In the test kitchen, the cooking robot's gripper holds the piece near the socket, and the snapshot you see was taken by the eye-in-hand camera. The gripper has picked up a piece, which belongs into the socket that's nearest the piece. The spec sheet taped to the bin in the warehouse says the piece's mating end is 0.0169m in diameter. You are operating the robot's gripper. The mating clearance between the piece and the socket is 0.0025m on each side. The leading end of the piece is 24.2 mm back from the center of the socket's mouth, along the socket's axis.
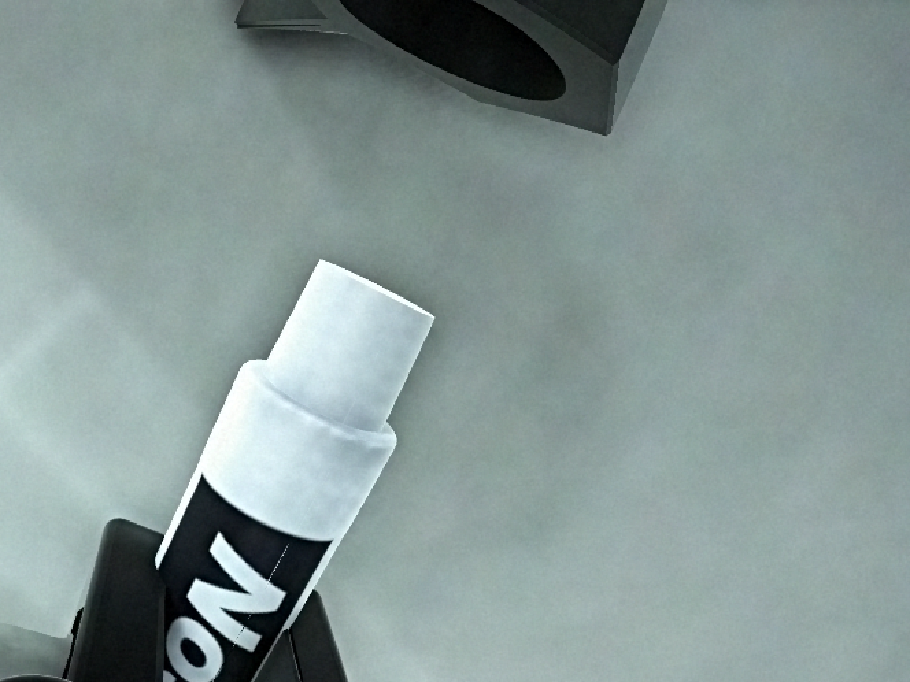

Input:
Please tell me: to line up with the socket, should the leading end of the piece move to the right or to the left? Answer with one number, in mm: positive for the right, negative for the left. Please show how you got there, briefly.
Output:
Leading end at (378, 287), socket at (449, 38)
Gap along the axis ≈ 24.2 mm
Pushed straight in, it lands at (484, 66)
Its miss has a component of 43.7 px to the right
Scale that way ≈ 11.29 px/mm
Offset = 43.7 / 11.29 = 3.9 mm
Answer: -3.9

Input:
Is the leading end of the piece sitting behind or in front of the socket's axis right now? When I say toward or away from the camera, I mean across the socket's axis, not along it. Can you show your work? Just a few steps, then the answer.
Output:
Leading end at (378, 287), socket at (449, 38)
Gap along the axis ≈ 24.2 mm
Pushed straight in, it lands at (484, 66)
Its miss has a component of 10.8 px away from the viewer
Scale that way ≈ 3.22 px/mm
Offset = 10.8 / 3.22 = 3.4 mm
Answer: behind

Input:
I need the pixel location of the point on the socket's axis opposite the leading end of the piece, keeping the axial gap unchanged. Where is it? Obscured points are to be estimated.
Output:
(339, 270)

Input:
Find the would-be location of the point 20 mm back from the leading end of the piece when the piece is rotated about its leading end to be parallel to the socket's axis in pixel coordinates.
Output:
(288, 466)

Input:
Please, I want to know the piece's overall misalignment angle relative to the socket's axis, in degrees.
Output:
0
